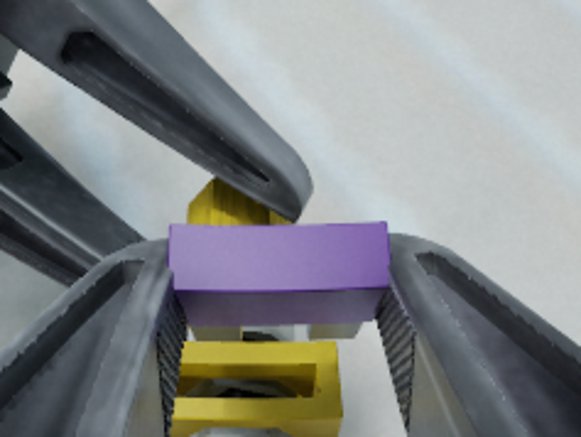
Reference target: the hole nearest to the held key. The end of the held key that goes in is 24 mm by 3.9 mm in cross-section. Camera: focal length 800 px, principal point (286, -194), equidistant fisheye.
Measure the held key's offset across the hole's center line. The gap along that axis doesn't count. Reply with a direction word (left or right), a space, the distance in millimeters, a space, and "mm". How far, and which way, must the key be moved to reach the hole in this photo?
left 5.2 mm
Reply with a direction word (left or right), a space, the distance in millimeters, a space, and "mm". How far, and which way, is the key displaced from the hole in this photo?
right 5.2 mm
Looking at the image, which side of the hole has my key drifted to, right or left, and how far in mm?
Right, 5.2 mm
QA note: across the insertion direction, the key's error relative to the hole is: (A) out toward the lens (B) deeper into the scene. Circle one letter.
B
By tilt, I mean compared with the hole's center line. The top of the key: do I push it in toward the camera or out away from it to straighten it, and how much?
Out away from the camera, 16 degrees
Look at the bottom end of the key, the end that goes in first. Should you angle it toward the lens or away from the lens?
toward
